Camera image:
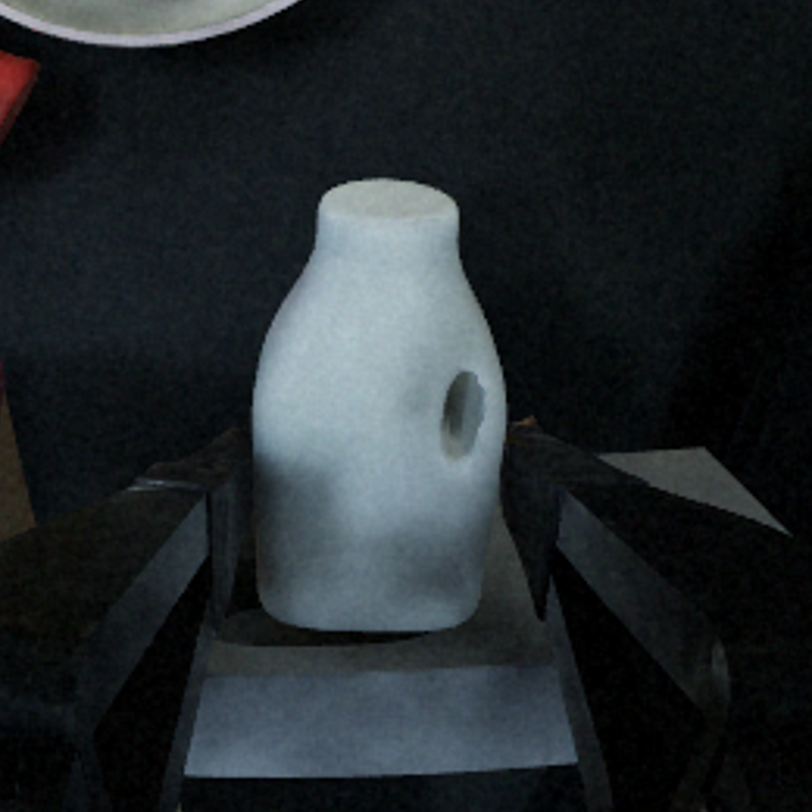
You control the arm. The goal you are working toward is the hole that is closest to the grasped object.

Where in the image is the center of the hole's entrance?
(321, 597)

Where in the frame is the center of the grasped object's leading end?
(368, 575)

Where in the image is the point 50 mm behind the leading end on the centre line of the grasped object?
(382, 331)

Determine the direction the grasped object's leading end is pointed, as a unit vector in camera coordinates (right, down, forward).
[-0.02, 0.89, 0.46]

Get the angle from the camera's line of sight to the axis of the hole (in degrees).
61 degrees

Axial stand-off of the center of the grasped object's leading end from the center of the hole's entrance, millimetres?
5 mm

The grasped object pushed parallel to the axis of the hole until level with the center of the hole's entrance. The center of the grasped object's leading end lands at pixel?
(369, 598)

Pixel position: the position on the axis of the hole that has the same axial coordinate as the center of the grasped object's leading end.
(319, 574)

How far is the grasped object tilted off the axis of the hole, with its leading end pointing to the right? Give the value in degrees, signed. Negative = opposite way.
-3

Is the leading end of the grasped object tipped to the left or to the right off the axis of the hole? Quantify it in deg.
left, 3 degrees

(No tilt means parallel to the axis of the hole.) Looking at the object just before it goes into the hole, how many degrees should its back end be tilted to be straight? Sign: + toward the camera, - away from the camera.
-15°

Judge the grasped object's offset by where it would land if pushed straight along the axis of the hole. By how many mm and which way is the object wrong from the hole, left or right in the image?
9 mm right

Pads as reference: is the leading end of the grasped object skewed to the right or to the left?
left

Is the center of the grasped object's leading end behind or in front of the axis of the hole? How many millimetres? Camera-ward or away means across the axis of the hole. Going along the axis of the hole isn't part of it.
in front, 1 mm

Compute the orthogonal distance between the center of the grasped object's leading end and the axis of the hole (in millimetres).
9 mm
